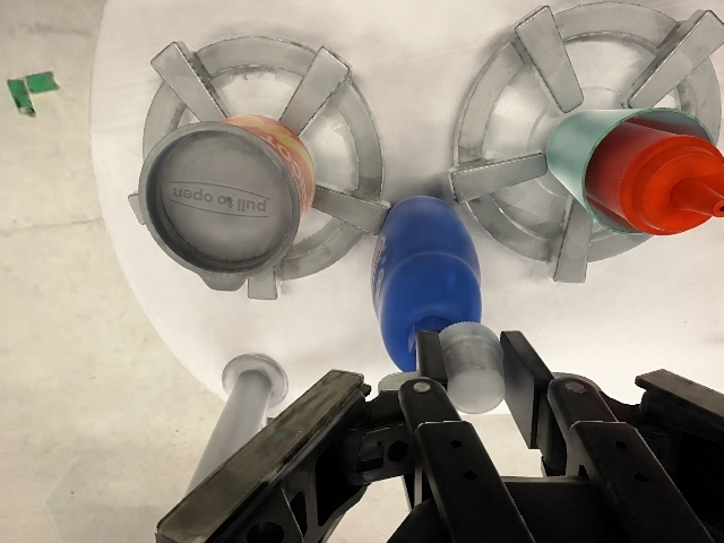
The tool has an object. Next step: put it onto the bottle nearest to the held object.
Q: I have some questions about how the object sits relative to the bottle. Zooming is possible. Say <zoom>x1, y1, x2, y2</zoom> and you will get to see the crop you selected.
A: <zoom>370, 260, 550, 440</zoom>
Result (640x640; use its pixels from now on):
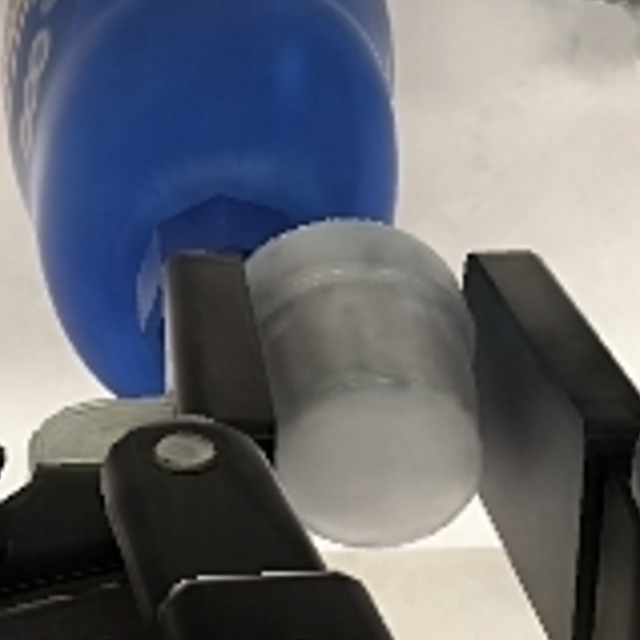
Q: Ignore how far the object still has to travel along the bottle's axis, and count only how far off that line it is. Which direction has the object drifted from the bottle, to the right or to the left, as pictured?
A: It has drifted to the right.
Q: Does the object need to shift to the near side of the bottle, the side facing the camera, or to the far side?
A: far
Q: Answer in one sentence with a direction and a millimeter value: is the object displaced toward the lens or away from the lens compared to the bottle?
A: It is displaced 1.1 mm toward the lens.
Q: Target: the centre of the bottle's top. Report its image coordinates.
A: [235, 327]
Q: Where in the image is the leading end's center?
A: [340, 324]
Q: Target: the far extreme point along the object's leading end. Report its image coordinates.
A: [361, 425]
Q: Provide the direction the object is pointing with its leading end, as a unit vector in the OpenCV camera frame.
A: [0.05, -0.38, 0.92]
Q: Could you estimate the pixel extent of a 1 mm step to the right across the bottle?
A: 9.6
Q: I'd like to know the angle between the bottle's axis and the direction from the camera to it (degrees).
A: 32.1 deg
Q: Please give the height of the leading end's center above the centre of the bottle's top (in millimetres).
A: 5.0 mm
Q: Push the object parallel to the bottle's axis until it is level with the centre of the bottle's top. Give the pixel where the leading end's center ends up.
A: [333, 298]
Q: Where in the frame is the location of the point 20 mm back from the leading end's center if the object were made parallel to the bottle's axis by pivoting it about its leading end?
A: [373, 443]
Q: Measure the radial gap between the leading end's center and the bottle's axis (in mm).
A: 10.5 mm
